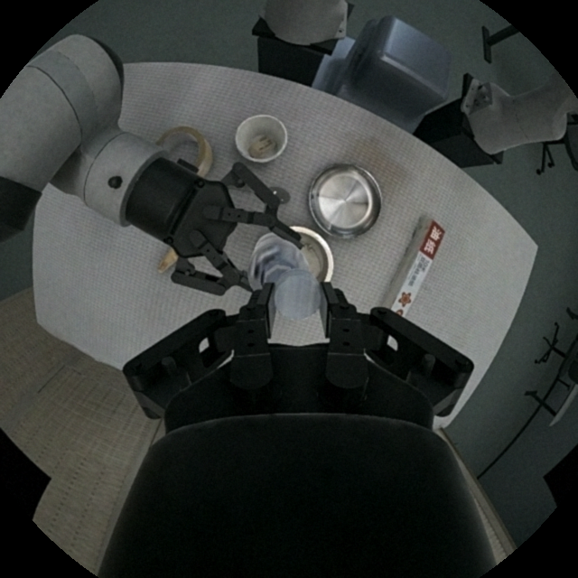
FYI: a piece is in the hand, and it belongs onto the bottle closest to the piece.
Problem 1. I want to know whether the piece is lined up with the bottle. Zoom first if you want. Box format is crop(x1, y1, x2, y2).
crop(250, 240, 360, 350)
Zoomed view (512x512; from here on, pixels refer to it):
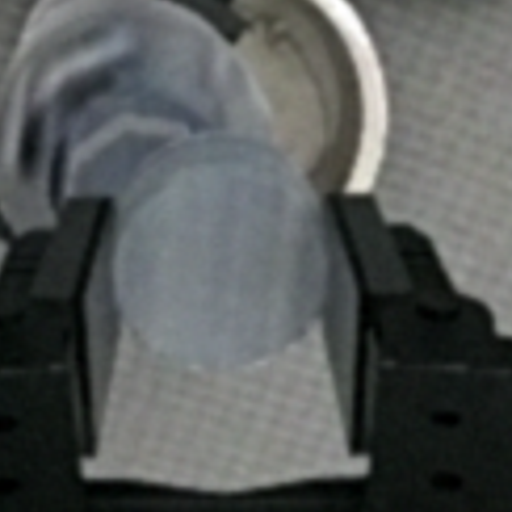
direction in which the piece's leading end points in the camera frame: [0.02, -0.36, 0.93]
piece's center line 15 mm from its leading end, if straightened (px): [232, 264]
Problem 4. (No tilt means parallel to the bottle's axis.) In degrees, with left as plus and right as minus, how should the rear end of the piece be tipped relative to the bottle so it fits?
-7.0°
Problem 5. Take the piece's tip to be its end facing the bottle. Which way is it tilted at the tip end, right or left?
right
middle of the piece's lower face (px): [219, 231]
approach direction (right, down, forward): [-0.09, -0.30, 0.95]
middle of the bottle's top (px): [144, 207]
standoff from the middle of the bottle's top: 11.2 mm
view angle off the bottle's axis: 16.8°
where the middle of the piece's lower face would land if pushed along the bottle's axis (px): [210, 210]
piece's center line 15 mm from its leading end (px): [220, 271]
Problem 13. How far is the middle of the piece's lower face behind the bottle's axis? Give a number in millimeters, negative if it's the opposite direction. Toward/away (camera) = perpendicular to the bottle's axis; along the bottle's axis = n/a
3.7
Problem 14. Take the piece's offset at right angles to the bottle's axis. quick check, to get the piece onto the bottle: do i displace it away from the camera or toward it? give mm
toward the camera, 3.7 mm
